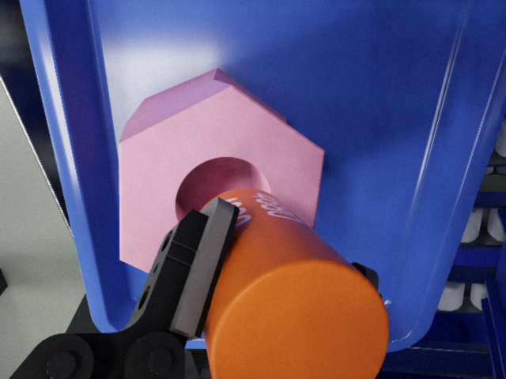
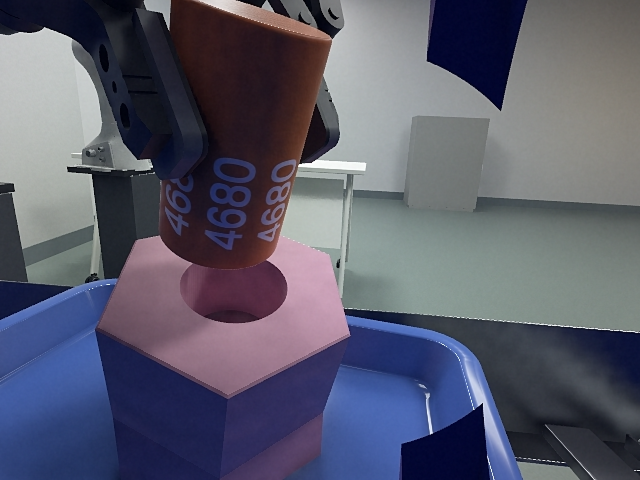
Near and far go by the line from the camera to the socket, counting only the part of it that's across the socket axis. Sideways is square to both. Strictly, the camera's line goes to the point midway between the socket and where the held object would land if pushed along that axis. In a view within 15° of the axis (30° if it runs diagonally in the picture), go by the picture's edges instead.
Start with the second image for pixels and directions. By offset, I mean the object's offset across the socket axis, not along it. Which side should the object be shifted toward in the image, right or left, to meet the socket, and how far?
Right, 7.3 mm
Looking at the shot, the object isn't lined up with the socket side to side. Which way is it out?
Left
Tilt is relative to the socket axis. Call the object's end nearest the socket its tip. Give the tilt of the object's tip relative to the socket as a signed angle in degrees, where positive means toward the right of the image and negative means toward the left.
-5°
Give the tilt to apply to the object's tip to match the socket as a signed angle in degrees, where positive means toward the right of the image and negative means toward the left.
+5°
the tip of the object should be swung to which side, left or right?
right
